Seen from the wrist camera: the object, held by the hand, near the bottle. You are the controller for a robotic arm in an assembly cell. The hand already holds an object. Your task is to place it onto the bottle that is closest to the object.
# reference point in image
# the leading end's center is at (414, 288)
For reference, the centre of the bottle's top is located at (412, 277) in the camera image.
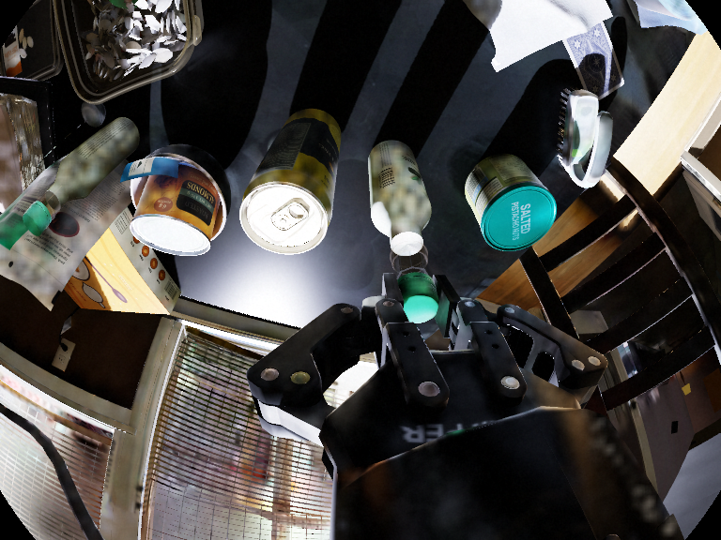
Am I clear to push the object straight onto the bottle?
Not yet. Swing the object's back end 8 degrees to the far side, pivoting on its leading end. Shift the object 3 mm to the far side. Then slide it straight on.
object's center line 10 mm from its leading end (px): (416, 300)
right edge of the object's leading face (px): (434, 284)
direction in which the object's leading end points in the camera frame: [0.02, -0.64, 0.77]
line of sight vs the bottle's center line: 51 degrees
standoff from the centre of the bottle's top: 10 mm
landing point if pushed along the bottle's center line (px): (411, 275)
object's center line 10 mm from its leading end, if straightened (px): (416, 301)
